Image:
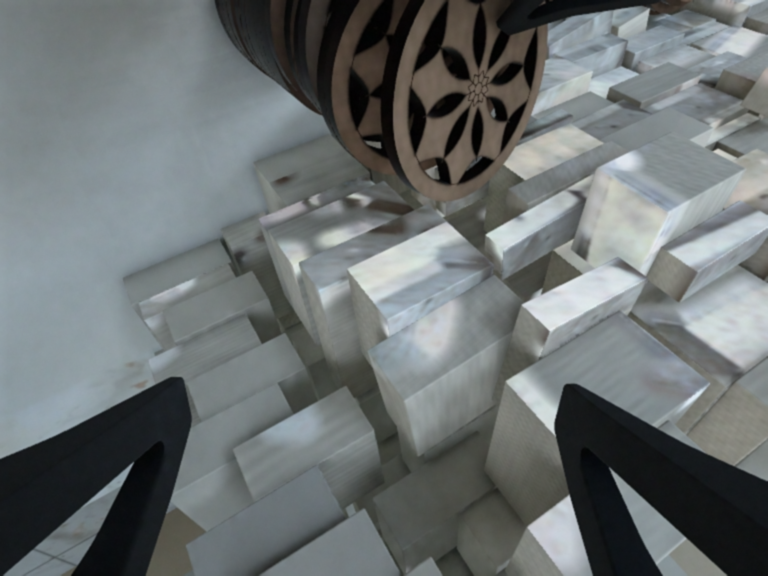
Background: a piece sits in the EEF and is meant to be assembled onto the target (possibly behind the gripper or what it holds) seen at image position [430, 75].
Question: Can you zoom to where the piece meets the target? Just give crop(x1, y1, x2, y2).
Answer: crop(330, 0, 690, 360)
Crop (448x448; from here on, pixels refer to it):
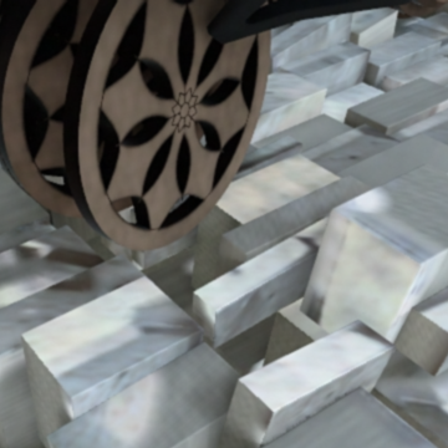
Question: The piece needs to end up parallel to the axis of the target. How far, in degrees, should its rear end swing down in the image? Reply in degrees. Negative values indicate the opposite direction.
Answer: +12
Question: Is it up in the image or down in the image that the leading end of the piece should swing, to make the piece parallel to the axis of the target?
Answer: up
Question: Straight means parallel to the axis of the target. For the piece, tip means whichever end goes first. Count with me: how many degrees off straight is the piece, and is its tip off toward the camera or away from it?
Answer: 6 degrees, toward the camera.
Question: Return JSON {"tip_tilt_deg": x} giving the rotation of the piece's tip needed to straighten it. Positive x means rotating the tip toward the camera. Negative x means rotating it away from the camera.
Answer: {"tip_tilt_deg": -6}
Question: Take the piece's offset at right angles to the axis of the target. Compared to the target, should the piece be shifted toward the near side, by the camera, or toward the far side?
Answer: Toward the near side, 5.4 mm.
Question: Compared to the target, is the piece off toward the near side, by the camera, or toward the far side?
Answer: Toward the far side, 5.4 mm.
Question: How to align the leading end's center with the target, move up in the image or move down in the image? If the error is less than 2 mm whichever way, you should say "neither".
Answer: down
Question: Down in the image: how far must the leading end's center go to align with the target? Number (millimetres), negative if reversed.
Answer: +5.4
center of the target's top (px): (125, 93)
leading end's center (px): (168, 106)
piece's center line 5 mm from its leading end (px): (176, 108)
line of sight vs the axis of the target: 42°
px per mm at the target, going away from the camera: 1.5
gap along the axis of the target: 25.0 mm
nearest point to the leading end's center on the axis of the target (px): (155, 113)
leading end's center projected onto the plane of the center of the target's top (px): (137, 87)
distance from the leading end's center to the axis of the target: 7.6 mm
